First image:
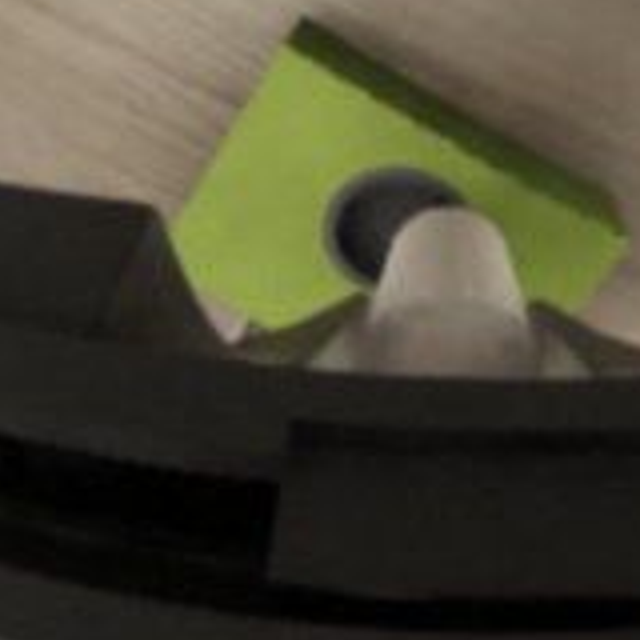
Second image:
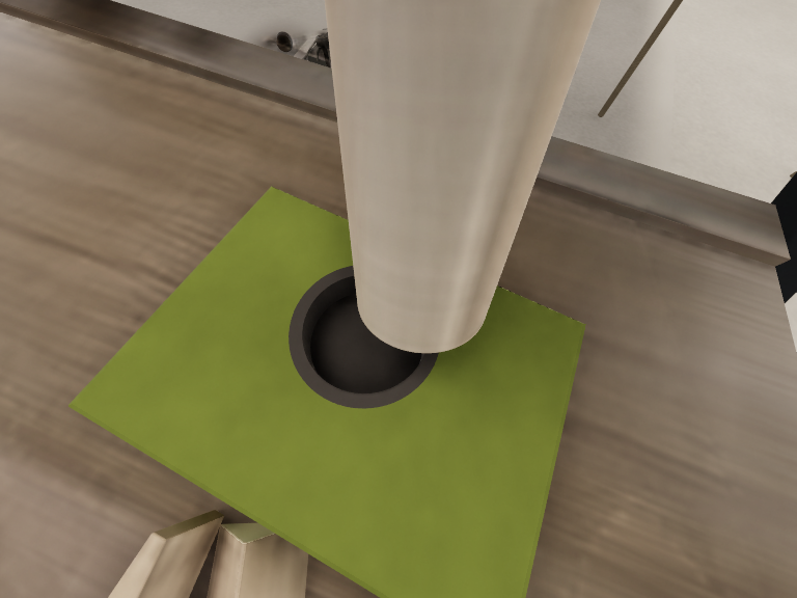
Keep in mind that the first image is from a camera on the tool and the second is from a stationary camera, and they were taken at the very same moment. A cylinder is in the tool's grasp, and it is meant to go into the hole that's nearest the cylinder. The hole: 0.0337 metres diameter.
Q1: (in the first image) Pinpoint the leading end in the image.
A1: (448, 262)
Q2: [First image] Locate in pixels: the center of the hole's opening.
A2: (398, 235)
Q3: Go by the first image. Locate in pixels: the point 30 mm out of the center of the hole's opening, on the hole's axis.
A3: (393, 292)
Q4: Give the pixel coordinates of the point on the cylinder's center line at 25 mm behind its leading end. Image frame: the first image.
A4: (448, 285)
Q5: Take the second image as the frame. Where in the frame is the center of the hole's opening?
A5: (366, 329)
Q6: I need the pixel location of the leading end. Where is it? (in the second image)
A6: (421, 299)
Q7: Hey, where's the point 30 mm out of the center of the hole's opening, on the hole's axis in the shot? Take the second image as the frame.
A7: (362, 272)
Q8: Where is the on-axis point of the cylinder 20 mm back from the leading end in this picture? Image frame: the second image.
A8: (430, 224)
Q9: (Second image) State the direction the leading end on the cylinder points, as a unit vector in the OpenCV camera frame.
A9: [-0.02, 0.68, 0.74]
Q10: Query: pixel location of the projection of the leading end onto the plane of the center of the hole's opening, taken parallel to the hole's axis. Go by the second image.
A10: (413, 323)
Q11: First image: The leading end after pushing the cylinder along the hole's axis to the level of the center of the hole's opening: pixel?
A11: (448, 234)
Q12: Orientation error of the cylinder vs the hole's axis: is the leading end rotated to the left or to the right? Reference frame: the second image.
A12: right
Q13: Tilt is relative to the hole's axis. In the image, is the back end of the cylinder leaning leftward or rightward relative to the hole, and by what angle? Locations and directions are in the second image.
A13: Leftward, 4°
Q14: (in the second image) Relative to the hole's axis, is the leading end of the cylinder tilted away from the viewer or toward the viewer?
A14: toward
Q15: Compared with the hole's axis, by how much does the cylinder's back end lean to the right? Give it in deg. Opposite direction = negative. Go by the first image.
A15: -1
